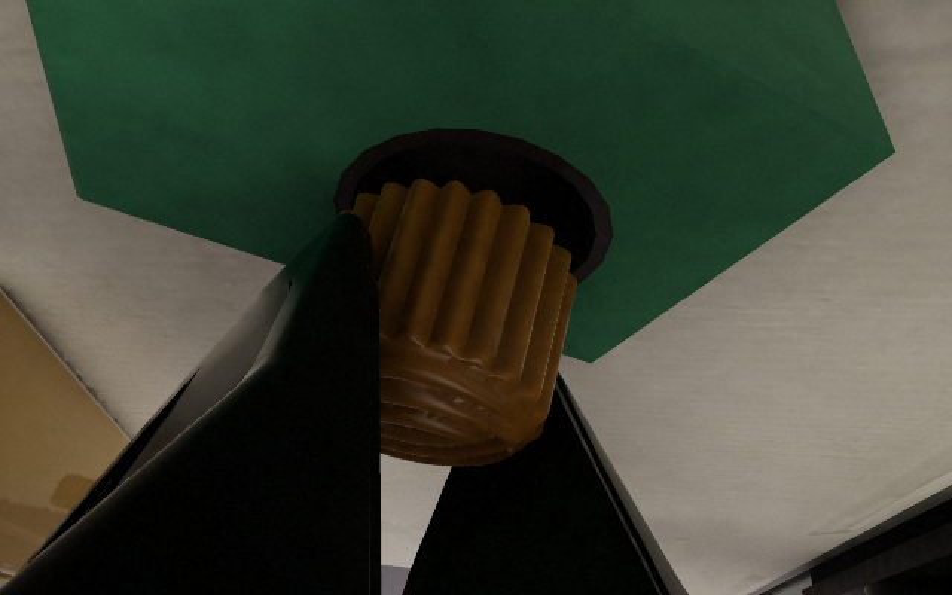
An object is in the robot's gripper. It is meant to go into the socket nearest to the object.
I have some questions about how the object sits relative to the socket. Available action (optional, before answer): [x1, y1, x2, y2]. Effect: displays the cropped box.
[170, 65, 700, 595]
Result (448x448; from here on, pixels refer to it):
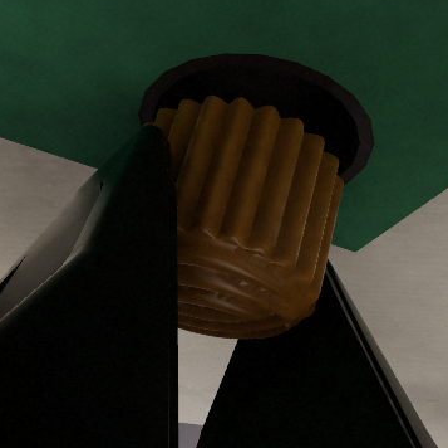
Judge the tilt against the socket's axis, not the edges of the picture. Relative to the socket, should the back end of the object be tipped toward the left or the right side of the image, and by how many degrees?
Toward the right side, 5 degrees
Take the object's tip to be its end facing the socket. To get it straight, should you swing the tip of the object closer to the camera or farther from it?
closer
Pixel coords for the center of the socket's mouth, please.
(254,140)
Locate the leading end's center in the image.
(239,172)
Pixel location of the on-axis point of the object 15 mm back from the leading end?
(213,258)
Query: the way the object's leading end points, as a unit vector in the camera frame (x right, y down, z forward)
[0.19, -0.75, 0.64]
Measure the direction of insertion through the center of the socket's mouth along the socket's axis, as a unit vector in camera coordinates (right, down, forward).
[0.12, -0.83, 0.55]
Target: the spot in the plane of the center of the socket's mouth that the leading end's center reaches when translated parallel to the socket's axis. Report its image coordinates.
(244,141)
